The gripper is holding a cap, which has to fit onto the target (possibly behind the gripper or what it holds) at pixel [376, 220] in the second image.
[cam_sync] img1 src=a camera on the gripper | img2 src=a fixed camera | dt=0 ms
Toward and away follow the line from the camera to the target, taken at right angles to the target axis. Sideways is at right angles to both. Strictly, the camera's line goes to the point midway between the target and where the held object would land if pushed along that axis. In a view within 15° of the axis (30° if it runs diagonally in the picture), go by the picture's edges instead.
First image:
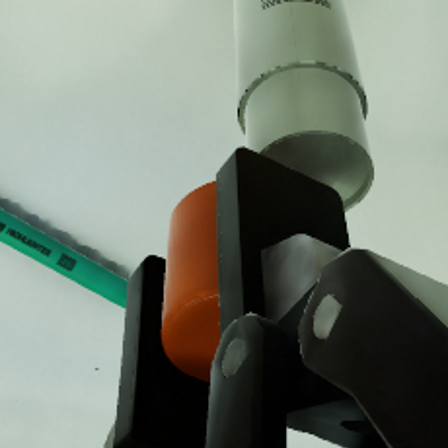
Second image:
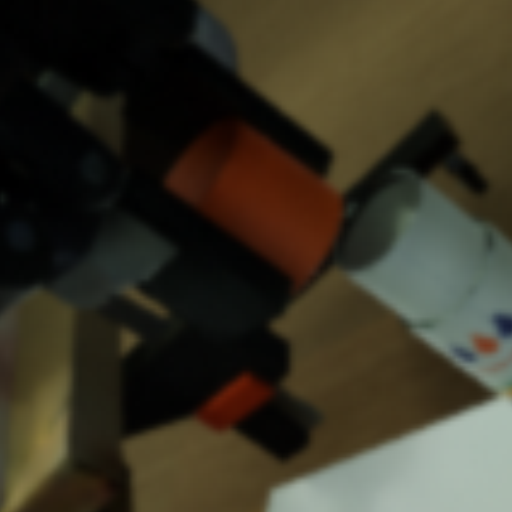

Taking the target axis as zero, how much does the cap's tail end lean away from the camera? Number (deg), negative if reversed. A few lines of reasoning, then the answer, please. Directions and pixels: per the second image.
If it were straight, the cap would be seen about 64° from end-on
It's seen about 66° from end-on
Its tail end leans 66 - 64 = 2° away from the camera, so its leading end points toward the camera
Final answer: 2
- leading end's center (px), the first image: (242, 231)
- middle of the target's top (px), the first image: (310, 178)
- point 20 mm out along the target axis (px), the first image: (321, 258)
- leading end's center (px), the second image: (294, 248)
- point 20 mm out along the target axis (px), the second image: (301, 163)
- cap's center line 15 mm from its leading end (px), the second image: (234, 206)
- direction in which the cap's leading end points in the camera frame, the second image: [0.73, 0.47, 0.50]
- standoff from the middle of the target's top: 10.3 mm
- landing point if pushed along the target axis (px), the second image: (333, 275)
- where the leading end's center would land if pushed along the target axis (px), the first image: (241, 191)
